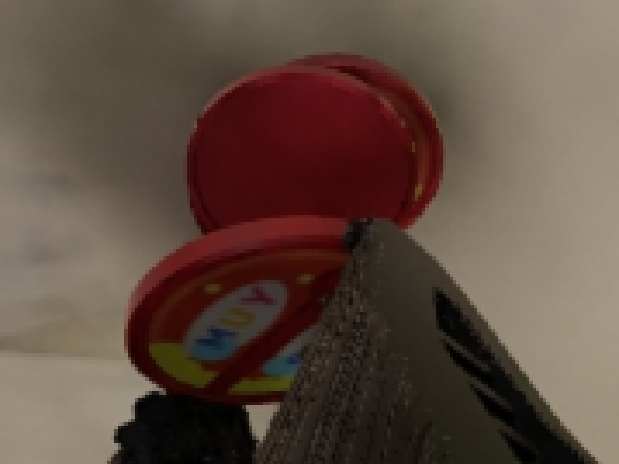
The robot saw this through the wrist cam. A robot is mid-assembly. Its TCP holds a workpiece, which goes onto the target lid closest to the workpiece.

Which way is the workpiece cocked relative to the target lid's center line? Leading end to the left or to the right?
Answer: left

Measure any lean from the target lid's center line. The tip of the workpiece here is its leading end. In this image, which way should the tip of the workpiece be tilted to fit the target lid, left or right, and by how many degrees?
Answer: Right, 13 degrees

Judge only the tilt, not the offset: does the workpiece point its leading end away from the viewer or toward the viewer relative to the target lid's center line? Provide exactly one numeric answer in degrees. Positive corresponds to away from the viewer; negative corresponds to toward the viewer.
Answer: -9

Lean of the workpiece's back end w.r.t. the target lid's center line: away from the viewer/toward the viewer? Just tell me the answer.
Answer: away

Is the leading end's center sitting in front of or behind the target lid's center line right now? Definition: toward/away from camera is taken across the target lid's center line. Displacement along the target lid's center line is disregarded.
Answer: behind

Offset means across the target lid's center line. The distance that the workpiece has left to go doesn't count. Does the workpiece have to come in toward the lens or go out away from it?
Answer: in
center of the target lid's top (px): (301, 186)
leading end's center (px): (278, 317)
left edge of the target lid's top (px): (184, 173)
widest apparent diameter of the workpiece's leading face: 298 px
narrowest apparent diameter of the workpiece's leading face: 165 px
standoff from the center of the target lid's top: 37 mm
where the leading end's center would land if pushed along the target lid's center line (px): (291, 194)
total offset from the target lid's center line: 3 mm
